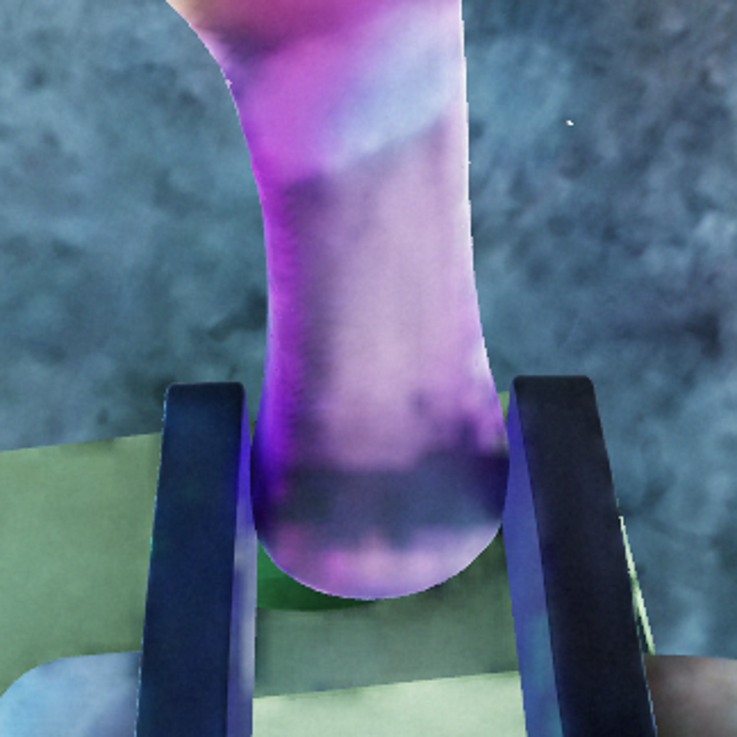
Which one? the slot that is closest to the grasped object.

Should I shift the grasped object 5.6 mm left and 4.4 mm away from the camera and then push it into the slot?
Not yet. Swing the grasped object's rear end 7 degrees away from the camera, pivoting on its leading end. Then make that move, and slide it straight in.
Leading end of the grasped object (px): [387, 562]
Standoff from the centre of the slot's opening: 5.5 mm
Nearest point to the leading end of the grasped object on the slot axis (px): [329, 527]
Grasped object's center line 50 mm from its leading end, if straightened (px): [371, 266]
